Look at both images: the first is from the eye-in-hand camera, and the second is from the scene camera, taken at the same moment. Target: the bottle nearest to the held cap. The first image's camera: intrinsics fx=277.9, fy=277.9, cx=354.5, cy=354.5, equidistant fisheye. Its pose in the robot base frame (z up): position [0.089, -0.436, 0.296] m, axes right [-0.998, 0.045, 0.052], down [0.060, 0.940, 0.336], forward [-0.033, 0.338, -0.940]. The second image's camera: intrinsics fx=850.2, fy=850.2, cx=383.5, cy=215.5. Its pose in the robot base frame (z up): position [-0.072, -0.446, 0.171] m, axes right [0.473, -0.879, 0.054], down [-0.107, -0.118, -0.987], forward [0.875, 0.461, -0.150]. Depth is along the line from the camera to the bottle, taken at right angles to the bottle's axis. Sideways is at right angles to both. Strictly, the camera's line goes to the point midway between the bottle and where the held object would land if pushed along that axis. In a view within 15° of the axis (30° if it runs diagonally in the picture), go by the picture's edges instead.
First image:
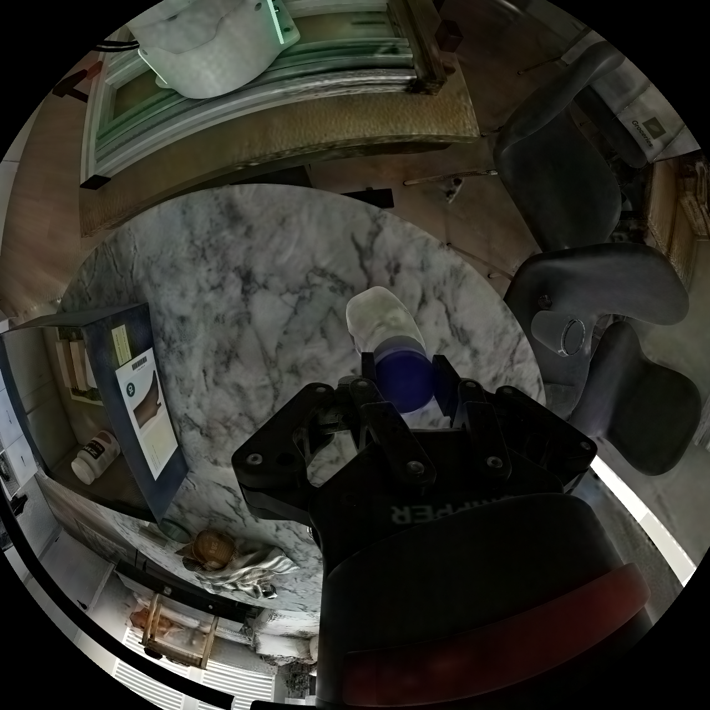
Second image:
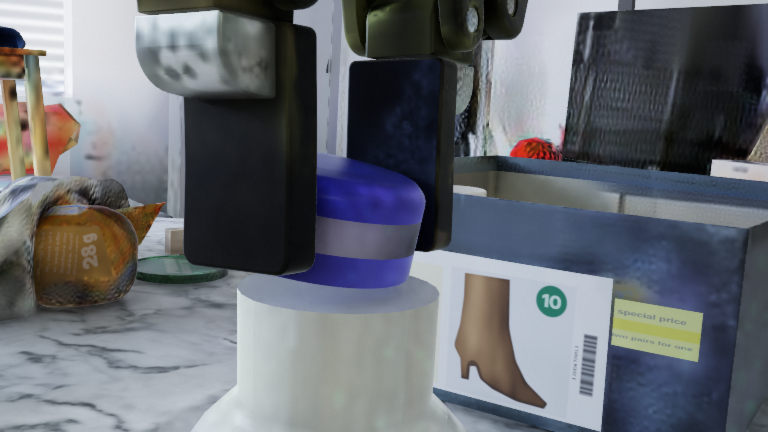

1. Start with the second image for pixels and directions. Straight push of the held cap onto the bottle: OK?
Not yet. Tilt the held cap's tail end 8° left, pivoting on its leading end. Move the held cap 7 mm right and 4 mm toward the camera. Then guide it straight on.
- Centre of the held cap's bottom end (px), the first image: x=400, y=376
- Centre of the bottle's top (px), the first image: x=399, y=362
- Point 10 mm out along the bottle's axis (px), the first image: x=402, y=368
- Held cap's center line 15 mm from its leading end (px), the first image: x=404, y=383
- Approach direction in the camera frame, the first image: [-0.05, -0.34, 0.94]
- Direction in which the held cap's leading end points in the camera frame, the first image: [0.01, -0.20, 0.98]
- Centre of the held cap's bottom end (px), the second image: x=304, y=256
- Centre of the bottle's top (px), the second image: x=339, y=287
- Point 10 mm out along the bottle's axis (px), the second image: x=342, y=232
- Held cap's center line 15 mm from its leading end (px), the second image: x=319, y=176
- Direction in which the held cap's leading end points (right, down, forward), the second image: [-0.20, 0.97, 0.17]
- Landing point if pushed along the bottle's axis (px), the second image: x=303, y=280
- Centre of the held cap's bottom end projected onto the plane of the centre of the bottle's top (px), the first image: x=399, y=373
